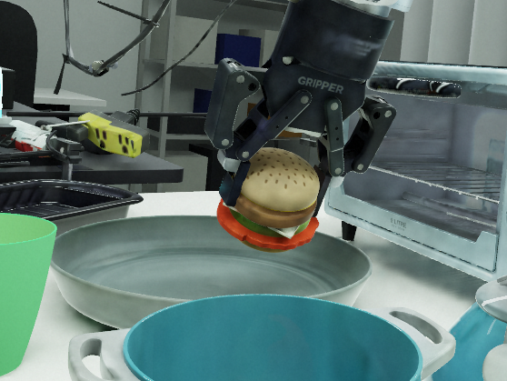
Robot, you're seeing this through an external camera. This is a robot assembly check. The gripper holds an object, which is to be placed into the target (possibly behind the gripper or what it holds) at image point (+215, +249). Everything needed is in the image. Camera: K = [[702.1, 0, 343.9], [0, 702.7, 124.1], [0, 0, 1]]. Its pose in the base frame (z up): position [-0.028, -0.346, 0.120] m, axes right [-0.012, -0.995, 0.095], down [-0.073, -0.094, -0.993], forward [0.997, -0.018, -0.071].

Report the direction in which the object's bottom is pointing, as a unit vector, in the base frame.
[0.37, 0.19, -0.91]
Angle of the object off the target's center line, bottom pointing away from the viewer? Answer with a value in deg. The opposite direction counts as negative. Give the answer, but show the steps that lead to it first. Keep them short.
If it were straight, the object would be seen about 77° from end-on
It's seen about 54° from end-on
Its back end leans 77 - 54 = 23° toward the viewer, so its bottom points away from the viewer
Final answer: +23
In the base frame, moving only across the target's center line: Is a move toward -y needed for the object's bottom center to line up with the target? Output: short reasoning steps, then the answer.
Move to the right ≈ -36.6 mm, along [0.11, -0.99, 0.00]
Move away from the viewer ≈ 4.3 mm, along [0.99, 0.11, 0.00]
y: -36.6 × -0.99 + 4.3 × 0.11 = 36.7 mm
Final answer: no
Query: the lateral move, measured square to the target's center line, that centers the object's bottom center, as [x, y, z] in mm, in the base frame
[0.0, 36.9, 0.0]
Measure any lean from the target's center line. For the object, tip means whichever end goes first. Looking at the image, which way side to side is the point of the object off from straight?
Left
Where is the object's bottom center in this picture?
[264, 229]
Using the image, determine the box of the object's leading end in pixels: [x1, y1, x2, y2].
[228, 206, 300, 254]
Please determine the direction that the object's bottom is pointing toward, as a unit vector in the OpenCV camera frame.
[-0.28, 0.86, 0.44]
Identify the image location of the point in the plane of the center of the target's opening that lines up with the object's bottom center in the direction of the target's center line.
[262, 253]
